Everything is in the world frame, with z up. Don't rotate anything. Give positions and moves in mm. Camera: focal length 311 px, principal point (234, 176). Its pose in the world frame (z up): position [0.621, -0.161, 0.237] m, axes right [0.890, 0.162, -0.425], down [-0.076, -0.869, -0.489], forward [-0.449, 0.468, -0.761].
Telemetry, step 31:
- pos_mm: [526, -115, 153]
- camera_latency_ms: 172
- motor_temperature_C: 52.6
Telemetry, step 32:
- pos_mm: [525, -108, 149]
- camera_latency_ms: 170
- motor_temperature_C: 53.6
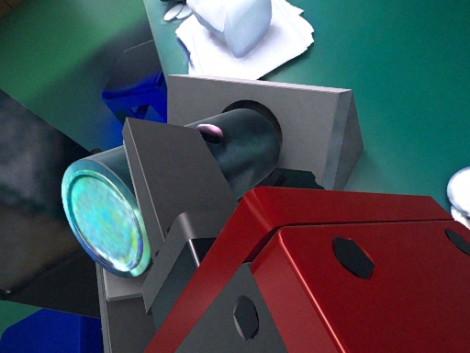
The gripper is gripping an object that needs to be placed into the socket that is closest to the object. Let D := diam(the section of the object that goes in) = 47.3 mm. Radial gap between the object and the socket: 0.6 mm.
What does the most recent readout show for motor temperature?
53.6 C

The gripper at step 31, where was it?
[526, -115, 153]

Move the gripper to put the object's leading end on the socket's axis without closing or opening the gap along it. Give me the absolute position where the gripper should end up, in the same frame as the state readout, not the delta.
[524, -105, 152]

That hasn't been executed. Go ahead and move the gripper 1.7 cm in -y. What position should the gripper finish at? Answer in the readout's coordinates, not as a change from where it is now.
[525, -125, 149]
